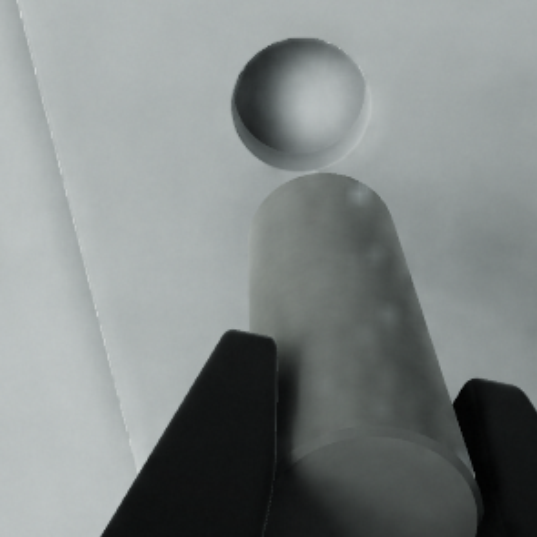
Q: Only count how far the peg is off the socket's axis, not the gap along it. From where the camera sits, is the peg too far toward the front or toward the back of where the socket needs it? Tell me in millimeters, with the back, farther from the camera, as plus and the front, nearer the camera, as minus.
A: +8.0 mm
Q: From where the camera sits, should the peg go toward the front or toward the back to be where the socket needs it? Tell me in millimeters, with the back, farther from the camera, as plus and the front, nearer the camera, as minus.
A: -8.0 mm
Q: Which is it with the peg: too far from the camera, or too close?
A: Too far from the camera, 8.0 mm.
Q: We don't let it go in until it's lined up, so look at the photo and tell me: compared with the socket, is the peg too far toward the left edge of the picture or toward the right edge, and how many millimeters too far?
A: Toward the right edge, 0.6 mm
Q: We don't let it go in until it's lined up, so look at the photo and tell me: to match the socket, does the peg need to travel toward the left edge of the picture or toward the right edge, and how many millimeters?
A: Toward the left edge, 0.6 mm
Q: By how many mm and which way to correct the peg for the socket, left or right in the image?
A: 0.6 mm left
